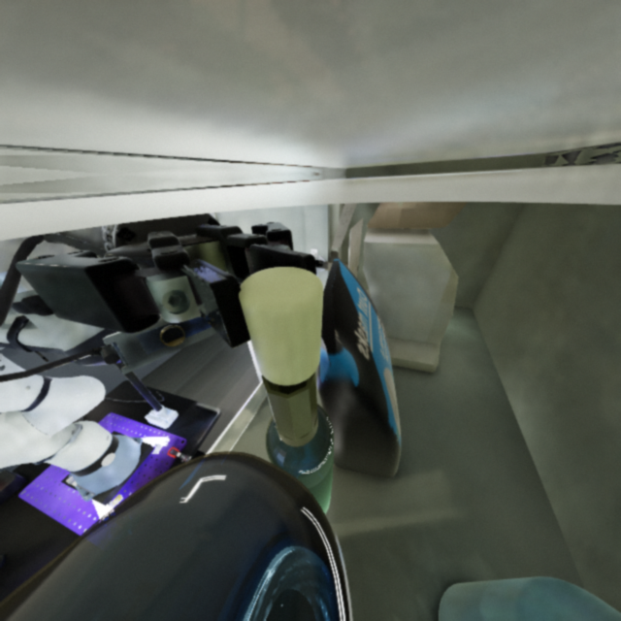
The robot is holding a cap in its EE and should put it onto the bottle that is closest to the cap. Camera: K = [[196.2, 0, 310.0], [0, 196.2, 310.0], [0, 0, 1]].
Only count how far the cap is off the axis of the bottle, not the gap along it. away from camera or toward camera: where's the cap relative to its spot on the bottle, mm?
away from camera, 4.7 mm
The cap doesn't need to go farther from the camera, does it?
No, it doesn't.
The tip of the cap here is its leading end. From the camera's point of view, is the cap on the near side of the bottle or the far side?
The far side.
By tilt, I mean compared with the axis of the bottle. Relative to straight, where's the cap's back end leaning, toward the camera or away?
It's leaning toward the camera.
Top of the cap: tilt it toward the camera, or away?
Away
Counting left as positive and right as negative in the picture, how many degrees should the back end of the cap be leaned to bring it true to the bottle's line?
3°
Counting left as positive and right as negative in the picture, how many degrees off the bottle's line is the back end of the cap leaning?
-3°
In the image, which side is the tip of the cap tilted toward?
Left
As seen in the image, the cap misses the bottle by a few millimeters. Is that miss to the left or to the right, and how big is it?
To the right, 1.3 mm
